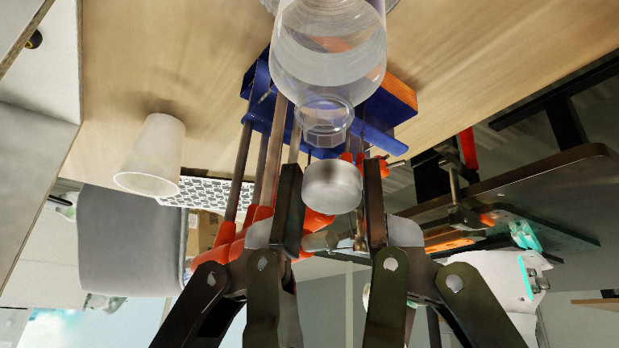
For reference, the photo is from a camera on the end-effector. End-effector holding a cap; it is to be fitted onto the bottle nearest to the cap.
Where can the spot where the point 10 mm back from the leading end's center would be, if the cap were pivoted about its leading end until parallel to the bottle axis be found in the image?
[331, 198]
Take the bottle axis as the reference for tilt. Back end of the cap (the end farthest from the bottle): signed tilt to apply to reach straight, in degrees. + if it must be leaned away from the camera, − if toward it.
10°
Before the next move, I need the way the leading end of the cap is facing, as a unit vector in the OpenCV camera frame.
[0.10, -0.79, 0.60]
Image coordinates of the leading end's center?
[332, 178]
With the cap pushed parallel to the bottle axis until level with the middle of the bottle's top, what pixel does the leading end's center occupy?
[333, 136]
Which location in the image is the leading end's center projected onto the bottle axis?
[322, 178]
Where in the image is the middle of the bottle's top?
[324, 136]
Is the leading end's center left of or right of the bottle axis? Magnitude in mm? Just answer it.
4 mm right
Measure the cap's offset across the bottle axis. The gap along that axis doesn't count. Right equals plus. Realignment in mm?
-4 mm
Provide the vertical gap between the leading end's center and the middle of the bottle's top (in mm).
22
